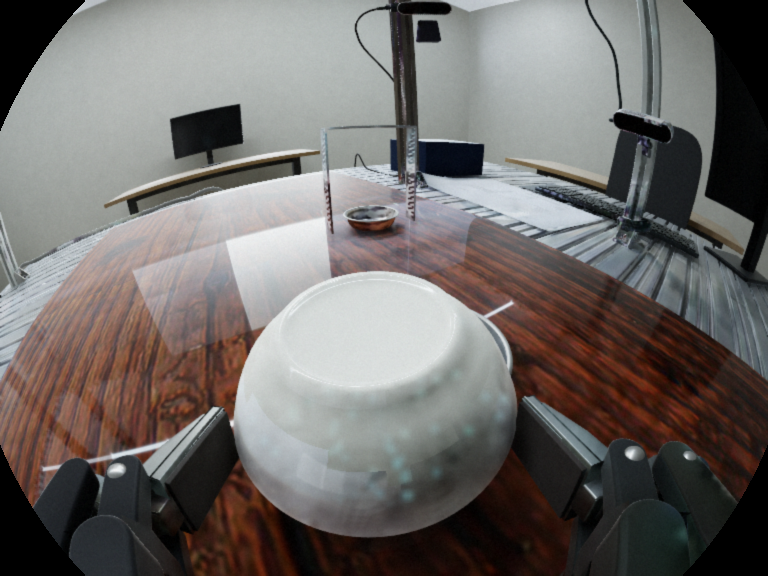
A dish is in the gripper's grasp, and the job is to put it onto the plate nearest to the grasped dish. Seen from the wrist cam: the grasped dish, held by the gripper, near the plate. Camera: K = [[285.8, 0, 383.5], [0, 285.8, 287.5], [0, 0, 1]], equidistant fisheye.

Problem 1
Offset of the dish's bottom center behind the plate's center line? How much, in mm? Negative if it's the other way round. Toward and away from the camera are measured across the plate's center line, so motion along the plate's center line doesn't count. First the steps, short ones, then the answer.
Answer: Bottom at (373, 390), plate at (431, 346)
Gap along the axis ≈ 9.2 mm
Pushed straight on, it lands at (374, 405)
Its miss has a component of 62.2 px toward the viewer
Scale that way ≈ 1.82 px/mm
Offset = 62.2 / 1.82 = 34.2 mm
Final answer: -34.2
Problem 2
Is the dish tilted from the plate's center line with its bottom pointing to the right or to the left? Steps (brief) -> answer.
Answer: Bottom at (373, 390)
30 mm back along its center line: (367, 322)
If it were straight, that would be at (370, 323)
The difference has a component of 2.9 px to the left
At about 3.59 px/mm, that's 2.9 / 3.59 = 0.8 mm
Its top leans asin(0.8 / 30) = 2° that way, so its bottom points to the right
Final answer: right
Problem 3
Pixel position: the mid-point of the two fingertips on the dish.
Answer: (373, 413)
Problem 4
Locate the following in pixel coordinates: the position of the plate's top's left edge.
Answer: (347, 340)
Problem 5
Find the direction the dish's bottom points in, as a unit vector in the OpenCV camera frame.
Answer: [0.04, 0.85, 0.52]
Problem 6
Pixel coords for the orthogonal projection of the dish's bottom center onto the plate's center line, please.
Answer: (433, 330)
